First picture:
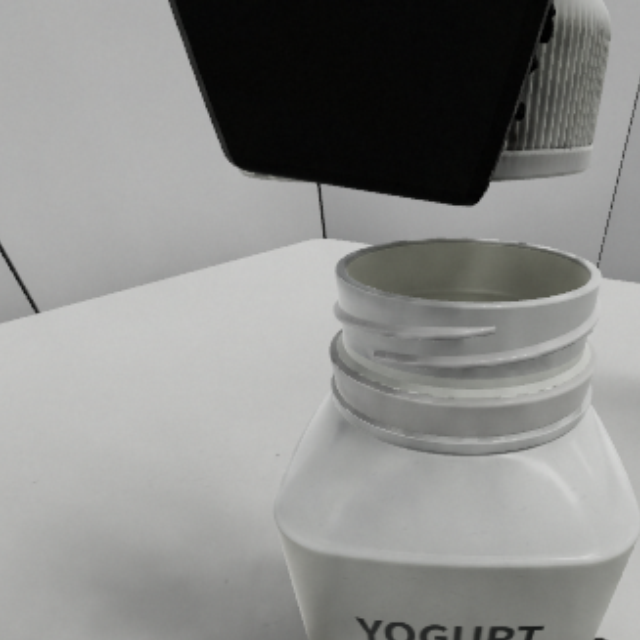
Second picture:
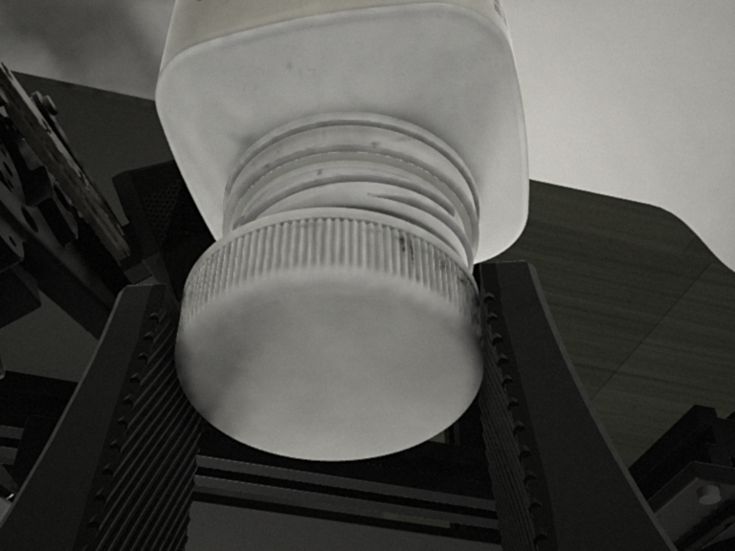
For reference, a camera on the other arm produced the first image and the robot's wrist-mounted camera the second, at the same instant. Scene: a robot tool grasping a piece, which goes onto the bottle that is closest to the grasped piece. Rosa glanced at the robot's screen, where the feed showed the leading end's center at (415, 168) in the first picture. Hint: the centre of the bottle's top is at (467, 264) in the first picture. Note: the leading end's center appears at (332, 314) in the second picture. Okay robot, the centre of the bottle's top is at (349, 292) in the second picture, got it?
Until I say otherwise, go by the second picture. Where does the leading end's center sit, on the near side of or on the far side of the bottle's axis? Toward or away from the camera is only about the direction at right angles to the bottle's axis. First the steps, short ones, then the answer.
The second picture: leading end at (332, 314), bottle at (349, 292)
The first picture: leading end at (415, 168), bottle at (467, 264)
Let g be the gap along the axis, d the offset away from the second picture's camera, and s the offset to the right in the second picture
s ≈ -2.4 mm
In the second picture it looks 3.1 mm out along the axis: 0.76 g + 0.65 d + 0.01 s = 3.1
In the first picture it looks -6.8 mm across the axis (right is positive): 0.98 d + 0.22 s = -6.8
Solving: g = 9.6 mm, d = -6.4 mm
=> Near side
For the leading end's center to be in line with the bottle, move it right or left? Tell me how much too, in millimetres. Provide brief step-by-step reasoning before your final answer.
Leading end at (332, 314), bottle at (349, 292)
Gap along the axis ≈ 9.6 mm
Pushed straight on, it lands at (334, 262)
Its miss has a component of 16.4 px left
Scale that way ≈ 6.91 px/mm
Offset = 16.4 / 6.91 = 2.4 mm
=> Right, 2.4 mm
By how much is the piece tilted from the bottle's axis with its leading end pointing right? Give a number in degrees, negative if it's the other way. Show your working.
Leading end at (332, 314)
10 mm back along its center line: (330, 374)
If it were straight, that would be at (329, 375)
The difference has a component of 1.1 px right
At about 7.86 px/mm, that's 1.1 / 7.86 = 0.1 mm
Its tail end leans asin(0.1 / 10) = 1° that way, so its leading end points left
=> -1
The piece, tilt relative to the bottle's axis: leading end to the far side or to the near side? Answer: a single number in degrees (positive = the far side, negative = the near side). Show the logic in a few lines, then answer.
If it were straight, the piece would be seen about 51° from end-on
It's seen about 49° from end-on
Its tail end leans 51 - 49 = 2° to the near side, so its leading end points to the far side
=> 2
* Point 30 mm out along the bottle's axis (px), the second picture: (345, 474)
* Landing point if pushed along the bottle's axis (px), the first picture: (416, 264)
